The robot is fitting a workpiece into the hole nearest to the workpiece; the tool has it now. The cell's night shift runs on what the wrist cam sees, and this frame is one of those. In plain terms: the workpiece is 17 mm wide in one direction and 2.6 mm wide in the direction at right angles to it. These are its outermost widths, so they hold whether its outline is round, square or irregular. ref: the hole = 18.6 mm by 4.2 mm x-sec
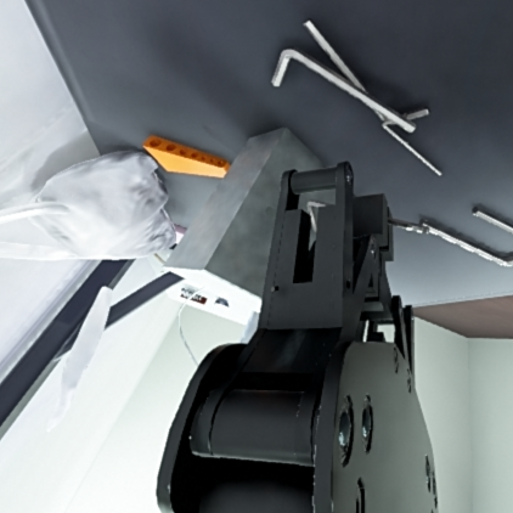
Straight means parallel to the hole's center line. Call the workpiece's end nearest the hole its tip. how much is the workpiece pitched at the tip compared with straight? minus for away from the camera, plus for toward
+8°
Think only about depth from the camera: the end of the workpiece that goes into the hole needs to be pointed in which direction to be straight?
Away from the camera
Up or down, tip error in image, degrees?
Up 14°
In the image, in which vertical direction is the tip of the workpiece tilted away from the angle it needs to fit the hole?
Up
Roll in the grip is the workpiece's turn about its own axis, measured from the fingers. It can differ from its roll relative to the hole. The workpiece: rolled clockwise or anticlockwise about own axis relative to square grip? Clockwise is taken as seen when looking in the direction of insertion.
Clockwise
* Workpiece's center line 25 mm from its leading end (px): (357, 228)
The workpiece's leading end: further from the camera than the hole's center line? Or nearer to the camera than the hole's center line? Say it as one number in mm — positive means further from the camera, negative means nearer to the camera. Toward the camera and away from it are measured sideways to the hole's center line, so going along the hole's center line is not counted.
-3
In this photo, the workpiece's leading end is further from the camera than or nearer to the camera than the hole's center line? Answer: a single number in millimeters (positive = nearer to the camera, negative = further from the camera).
3
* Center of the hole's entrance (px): (279, 218)
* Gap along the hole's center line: 25 mm
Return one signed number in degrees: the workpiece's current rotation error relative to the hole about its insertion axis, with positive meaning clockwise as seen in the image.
23
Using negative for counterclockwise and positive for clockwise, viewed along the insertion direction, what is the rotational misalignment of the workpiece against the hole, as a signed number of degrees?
+23°
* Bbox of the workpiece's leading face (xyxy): [305, 199, 315, 230]
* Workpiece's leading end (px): (310, 215)
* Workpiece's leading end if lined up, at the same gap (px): (315, 215)
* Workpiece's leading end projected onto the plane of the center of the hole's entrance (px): (274, 218)
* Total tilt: 16 degrees
